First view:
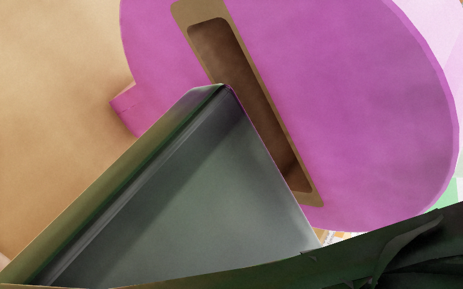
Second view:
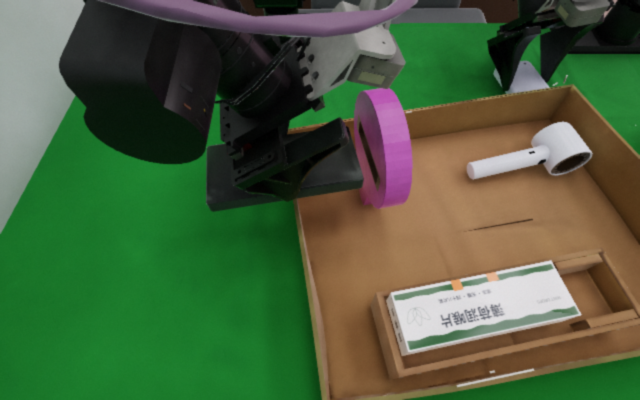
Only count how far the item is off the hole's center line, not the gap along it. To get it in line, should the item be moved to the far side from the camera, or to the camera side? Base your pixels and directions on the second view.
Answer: To the far side from the camera, 15.0 mm.
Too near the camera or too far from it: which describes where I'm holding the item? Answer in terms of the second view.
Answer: Too near the camera.
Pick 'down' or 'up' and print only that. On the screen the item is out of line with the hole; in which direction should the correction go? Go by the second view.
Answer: up
